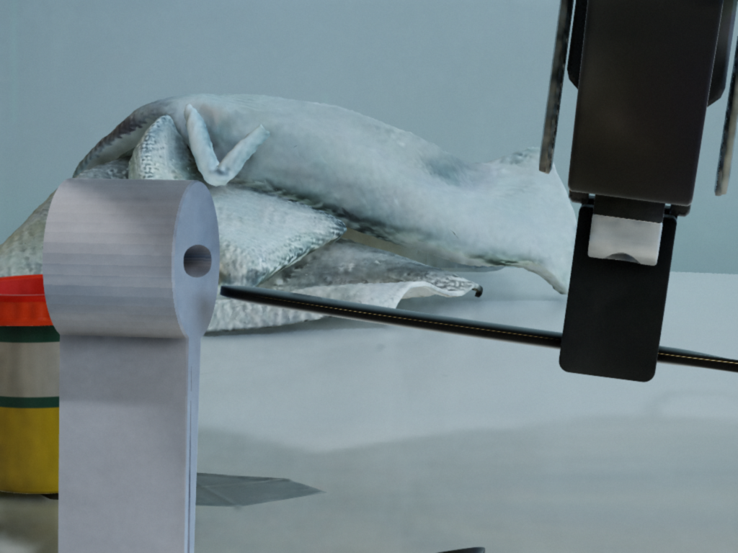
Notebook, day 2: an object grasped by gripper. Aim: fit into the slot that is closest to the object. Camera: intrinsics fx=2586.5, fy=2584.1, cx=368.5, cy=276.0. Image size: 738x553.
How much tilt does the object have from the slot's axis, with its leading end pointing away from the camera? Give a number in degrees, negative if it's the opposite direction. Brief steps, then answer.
If it were straight, the object would be seen about 74° from end-on
It's seen about 80° from end-on
Its back end leans 80 - 74 = 6° further from the camera, so its leading end points nearer to the camera
Answer: -6
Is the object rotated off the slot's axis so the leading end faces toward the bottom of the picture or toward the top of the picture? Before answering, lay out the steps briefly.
Leading end at [221, 290]
50 mm back along its center line: [433, 320]
If it were straight, that would be at [431, 295]
The difference has a component of 24.7 px toward the bottom of the picture
At about 4.36 px/mm, that's 24.7 / 4.36 = 5.7 mm
Its back end leans asin(5.7 / 50) = 7° that way, so its leading end points toward the top of the picture
Answer: up
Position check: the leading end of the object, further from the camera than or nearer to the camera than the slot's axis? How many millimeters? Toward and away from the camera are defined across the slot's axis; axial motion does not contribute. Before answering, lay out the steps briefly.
Leading end at [221, 290], slot at [197, 261]
Gap along the axis ≈ 5.8 mm
Pushed straight in, it lands at [196, 289]
Its miss has a component of 0.1 px nearer to the camera
Scale that way ≈ 1.22 px/mm
Offset = 0.1 / 1.22 = 0.1 mm
Answer: nearer, 0.1 mm
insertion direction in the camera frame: [-0.98, -0.02, 0.22]
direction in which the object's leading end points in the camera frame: [-0.98, -0.14, 0.11]
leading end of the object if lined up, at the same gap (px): [221, 261]
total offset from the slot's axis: 6.6 mm
